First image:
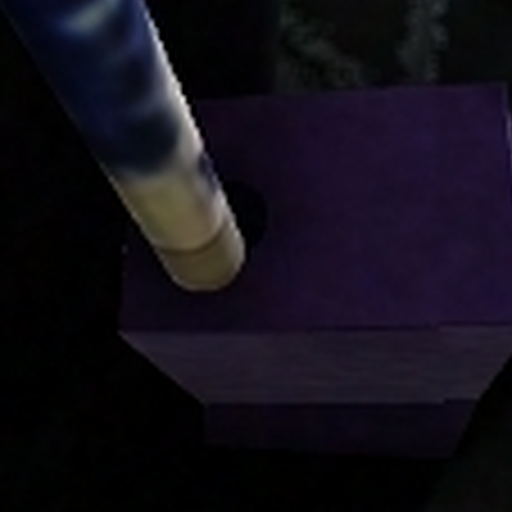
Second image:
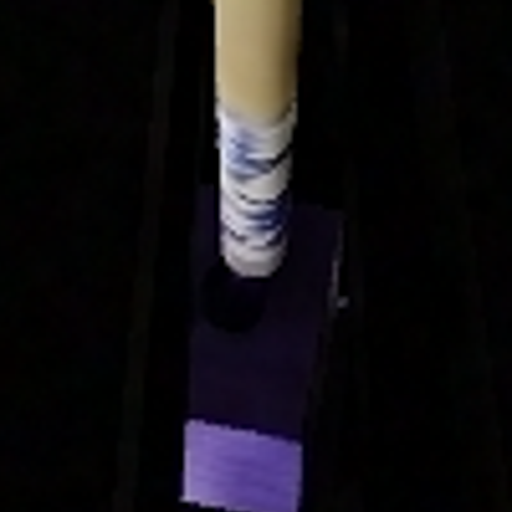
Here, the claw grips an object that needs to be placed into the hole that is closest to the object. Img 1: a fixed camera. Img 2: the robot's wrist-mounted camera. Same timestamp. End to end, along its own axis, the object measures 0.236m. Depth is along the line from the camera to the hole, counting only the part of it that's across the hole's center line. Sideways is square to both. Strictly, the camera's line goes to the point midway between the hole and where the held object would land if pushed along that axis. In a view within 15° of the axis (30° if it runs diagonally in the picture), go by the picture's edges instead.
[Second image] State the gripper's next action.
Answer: Swing the object's back end 4.9° away from the camera, pivoting on its leading end. Move the object 0.0026 m left and 0.0048 m towards the camera. Then guide it straight in.
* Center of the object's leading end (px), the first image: [207, 259]
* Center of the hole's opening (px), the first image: [228, 217]
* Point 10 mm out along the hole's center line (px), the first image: [208, 174]
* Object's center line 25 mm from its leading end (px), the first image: [129, 109]
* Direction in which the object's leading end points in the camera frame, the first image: [0.24, 0.49, 0.84]
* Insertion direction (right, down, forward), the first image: [0.22, 0.42, 0.88]
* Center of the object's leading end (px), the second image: [254, 244]
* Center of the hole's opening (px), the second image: [233, 295]
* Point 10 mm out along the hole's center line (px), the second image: [232, 270]
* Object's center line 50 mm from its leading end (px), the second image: [256, 143]
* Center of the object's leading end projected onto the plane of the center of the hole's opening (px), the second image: [255, 250]
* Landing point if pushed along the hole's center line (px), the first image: [212, 268]
